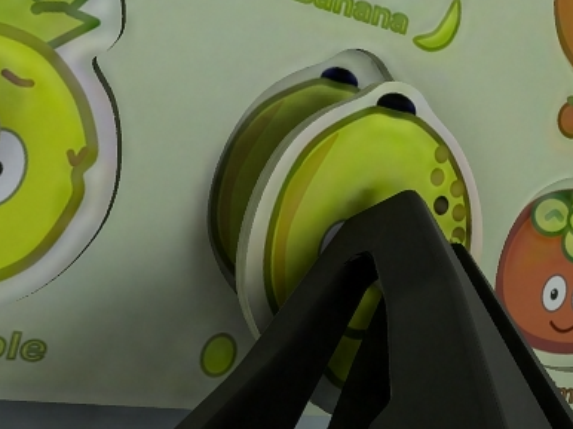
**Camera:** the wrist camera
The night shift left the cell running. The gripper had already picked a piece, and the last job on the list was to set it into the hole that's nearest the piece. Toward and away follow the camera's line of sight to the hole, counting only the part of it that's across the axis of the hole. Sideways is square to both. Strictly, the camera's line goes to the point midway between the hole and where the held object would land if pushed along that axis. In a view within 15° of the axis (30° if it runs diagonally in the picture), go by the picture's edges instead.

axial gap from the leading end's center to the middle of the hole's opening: 19.0 mm
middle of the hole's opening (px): (329, 197)

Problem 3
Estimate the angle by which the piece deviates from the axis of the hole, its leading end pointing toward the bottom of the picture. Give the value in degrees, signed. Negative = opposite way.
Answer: 5.4

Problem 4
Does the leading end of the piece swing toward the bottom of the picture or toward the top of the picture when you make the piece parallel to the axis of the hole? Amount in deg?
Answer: 5.4° up
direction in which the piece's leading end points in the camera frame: [-0.55, 0.02, 0.84]
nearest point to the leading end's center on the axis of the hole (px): (378, 216)
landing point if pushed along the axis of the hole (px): (316, 222)

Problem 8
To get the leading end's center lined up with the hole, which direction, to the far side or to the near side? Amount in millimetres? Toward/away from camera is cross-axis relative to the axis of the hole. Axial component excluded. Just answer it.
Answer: 0.6 mm to the far side
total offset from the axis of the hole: 5.7 mm
